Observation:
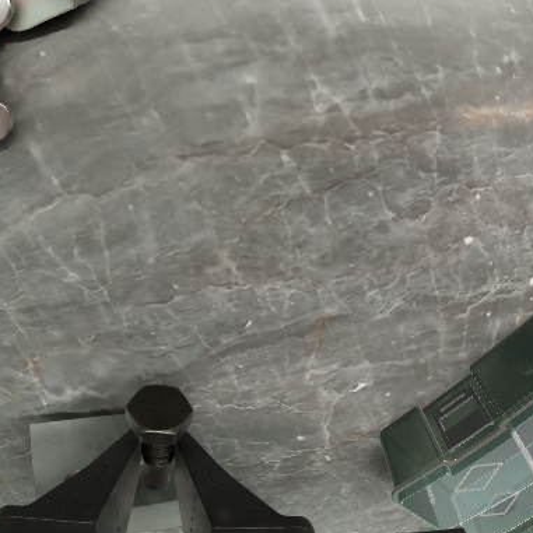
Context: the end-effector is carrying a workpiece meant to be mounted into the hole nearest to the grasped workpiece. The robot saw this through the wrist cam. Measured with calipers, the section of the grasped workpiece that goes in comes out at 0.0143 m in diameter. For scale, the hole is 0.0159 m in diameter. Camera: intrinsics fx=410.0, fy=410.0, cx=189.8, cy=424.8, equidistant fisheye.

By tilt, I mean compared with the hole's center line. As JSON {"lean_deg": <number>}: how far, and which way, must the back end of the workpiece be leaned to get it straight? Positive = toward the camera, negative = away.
{"lean_deg": -7.6}

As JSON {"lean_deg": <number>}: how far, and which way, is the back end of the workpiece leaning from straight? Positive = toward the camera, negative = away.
{"lean_deg": 7.6}

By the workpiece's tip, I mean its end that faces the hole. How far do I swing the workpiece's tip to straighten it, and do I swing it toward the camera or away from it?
7.6°, toward the camera

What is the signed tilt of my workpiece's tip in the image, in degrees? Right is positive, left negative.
4.3°

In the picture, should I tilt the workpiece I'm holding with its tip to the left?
Yes
